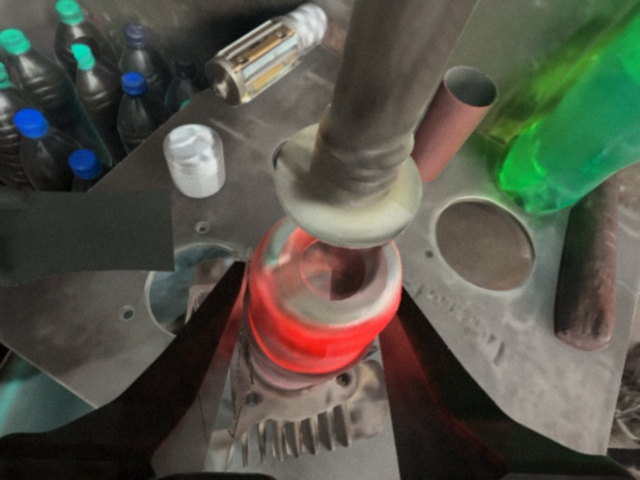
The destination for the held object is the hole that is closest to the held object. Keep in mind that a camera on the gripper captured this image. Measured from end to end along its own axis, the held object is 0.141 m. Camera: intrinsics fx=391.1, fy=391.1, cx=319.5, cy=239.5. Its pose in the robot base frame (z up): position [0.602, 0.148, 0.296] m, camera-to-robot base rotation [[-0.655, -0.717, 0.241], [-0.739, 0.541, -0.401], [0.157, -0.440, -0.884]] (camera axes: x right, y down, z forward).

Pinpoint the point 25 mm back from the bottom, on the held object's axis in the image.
(296, 338)

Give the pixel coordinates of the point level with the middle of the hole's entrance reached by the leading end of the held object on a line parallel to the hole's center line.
(293, 345)

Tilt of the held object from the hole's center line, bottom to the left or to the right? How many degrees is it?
1 degree right

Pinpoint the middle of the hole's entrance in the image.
(292, 346)

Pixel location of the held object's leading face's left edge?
(251, 343)

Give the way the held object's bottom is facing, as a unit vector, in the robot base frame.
[0.03, -0.06, -1.00]

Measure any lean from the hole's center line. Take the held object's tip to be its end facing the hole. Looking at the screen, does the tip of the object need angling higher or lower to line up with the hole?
Lower

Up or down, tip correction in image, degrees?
Down 4°

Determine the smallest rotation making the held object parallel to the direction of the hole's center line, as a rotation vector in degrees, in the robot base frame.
[4, 2, 0]

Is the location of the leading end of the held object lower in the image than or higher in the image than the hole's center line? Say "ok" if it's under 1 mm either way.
ok

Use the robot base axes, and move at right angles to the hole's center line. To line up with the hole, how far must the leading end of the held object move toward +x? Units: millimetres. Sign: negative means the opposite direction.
0

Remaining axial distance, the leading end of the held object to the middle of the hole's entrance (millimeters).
Can't tell exactly when looking along the axis: roughly 0 to 20 mm. A side view would help.

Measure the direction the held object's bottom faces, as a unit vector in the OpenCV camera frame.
[-0.13, 0.38, 0.92]

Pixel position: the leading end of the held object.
(293, 344)
